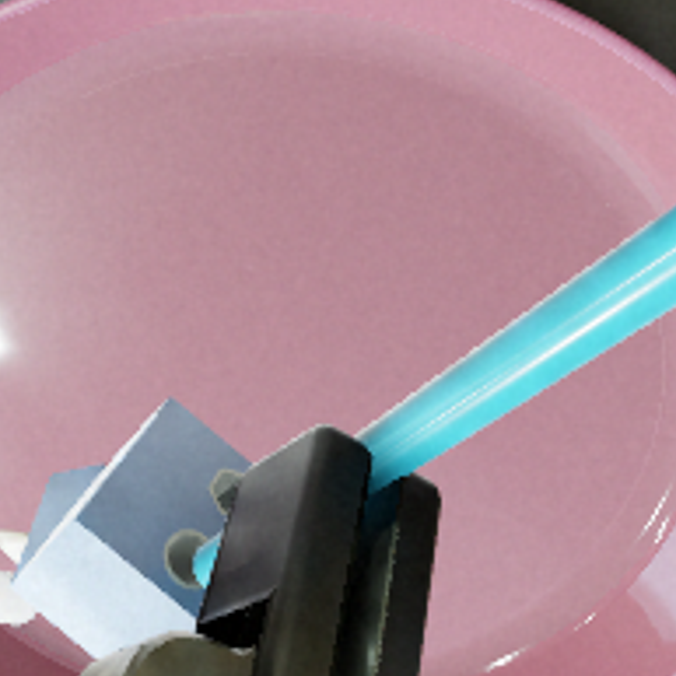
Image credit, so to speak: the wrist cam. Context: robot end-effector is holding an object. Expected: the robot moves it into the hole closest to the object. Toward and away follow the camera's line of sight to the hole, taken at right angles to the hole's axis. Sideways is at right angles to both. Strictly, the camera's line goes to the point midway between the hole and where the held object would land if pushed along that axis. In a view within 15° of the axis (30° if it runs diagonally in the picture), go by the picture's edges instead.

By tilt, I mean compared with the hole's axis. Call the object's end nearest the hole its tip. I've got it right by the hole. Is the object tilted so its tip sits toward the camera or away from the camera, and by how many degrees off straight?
Tip toward the camera, 3.9°
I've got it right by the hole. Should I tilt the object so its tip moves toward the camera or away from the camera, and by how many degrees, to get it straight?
Tip away from the camera, 3.9°
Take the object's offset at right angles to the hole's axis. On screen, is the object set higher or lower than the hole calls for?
lower
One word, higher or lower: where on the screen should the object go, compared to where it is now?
higher
